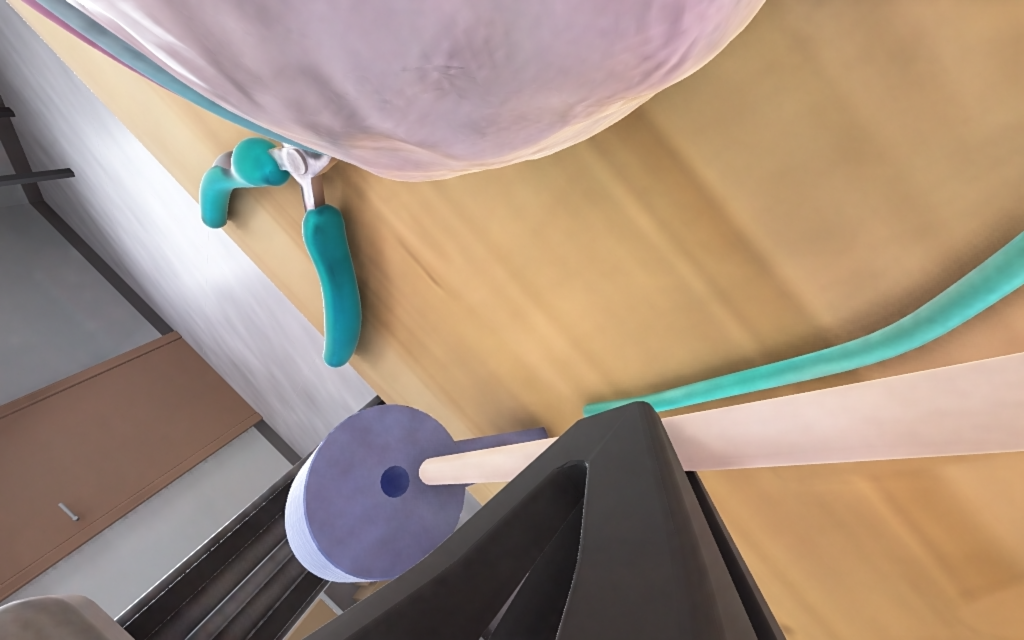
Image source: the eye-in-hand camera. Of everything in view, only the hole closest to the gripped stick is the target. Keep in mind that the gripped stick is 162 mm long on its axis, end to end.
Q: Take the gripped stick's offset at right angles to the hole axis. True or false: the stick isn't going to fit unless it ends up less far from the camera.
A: True
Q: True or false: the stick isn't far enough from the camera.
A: False
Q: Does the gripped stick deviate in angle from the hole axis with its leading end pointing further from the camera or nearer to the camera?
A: further
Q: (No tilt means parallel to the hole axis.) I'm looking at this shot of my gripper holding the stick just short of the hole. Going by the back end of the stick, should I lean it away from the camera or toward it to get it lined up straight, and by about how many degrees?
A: Away from the camera, 2°
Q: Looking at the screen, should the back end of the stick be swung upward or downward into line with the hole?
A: upward
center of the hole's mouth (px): [395, 481]
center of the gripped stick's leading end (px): [426, 471]
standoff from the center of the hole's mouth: 10 mm
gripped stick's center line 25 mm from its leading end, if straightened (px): [463, 452]
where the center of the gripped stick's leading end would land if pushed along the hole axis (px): [414, 478]
